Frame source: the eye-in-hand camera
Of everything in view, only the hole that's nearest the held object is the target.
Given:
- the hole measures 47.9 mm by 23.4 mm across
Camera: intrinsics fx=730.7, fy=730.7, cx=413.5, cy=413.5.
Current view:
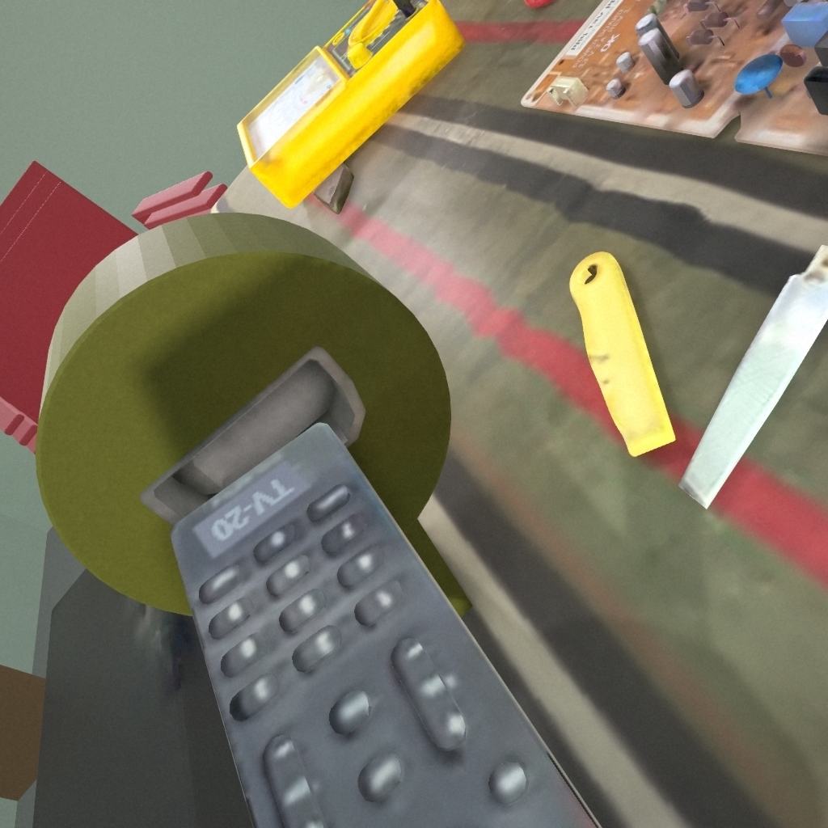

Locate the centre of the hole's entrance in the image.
(265, 455)

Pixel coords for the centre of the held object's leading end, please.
(267, 495)

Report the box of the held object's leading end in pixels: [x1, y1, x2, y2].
[168, 421, 347, 555]

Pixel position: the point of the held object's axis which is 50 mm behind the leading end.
(345, 662)

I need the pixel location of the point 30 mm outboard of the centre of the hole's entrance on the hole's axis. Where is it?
(294, 526)

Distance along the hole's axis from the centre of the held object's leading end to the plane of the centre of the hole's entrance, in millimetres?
4 mm

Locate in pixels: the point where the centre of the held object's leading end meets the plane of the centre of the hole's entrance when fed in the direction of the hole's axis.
(263, 485)

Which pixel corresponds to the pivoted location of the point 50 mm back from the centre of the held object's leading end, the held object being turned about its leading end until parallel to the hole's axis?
(322, 641)

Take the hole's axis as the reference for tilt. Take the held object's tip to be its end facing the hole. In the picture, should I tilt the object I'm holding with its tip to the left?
No

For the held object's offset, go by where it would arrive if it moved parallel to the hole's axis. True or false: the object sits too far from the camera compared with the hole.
True

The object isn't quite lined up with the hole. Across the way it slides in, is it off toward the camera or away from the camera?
away

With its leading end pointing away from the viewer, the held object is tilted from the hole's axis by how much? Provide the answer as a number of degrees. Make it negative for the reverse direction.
-9

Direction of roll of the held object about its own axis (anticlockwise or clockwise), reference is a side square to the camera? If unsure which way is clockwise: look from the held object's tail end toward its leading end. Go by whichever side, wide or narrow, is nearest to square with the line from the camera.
anticlockwise

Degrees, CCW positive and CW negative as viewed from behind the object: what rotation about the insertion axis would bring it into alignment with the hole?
5°

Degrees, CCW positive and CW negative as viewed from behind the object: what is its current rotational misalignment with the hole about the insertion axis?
-5°

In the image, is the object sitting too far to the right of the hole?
No
